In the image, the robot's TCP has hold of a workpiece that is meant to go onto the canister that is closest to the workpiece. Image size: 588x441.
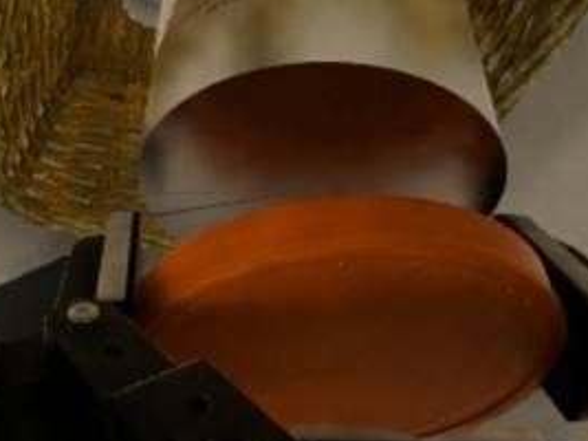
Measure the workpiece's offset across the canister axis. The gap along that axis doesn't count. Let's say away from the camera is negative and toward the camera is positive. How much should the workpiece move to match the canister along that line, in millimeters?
+7.3 mm
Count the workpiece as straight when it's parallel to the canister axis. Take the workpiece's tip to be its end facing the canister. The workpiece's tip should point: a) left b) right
b
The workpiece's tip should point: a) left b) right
b
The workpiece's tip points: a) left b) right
a
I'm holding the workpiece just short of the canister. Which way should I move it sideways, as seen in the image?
Left.
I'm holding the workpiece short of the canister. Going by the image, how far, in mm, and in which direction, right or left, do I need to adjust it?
1.5 mm, left
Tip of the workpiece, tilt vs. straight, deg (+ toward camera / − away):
-3°
